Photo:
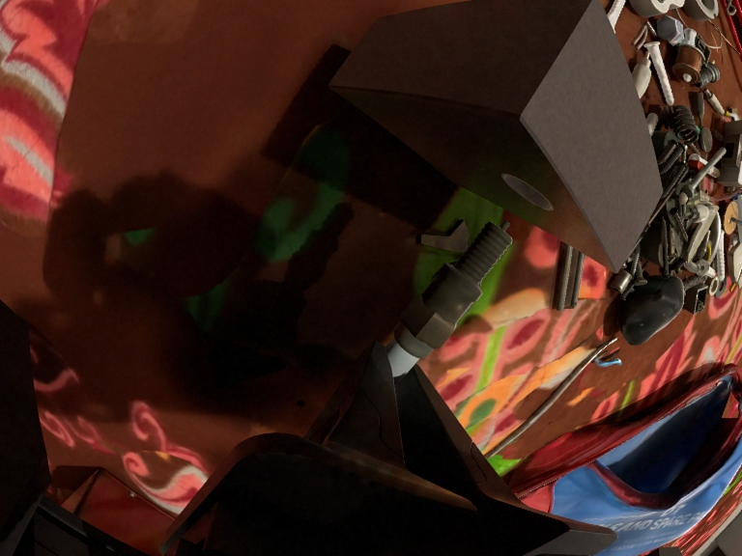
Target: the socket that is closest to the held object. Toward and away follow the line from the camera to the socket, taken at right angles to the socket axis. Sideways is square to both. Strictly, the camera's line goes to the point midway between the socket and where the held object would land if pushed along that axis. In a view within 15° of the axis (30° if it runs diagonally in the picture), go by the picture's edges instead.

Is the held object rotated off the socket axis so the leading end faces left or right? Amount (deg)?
3.1 degrees right
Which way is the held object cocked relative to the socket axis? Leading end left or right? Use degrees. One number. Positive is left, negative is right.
-3.1
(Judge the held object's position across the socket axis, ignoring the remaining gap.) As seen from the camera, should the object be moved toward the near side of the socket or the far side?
near
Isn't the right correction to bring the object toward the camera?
Yes
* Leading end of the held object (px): [507, 221]
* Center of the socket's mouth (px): [527, 192]
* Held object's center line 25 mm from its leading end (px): [454, 290]
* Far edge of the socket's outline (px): [524, 197]
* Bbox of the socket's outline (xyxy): [504, 175, 551, 209]
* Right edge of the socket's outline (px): [550, 208]
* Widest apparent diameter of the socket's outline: 57 px
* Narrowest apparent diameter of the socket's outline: 12 px
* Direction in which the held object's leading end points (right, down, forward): [0.58, -0.78, -0.22]
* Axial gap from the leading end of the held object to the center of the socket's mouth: 0.94 cm
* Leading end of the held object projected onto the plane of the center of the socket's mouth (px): [525, 194]
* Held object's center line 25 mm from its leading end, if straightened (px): [457, 293]
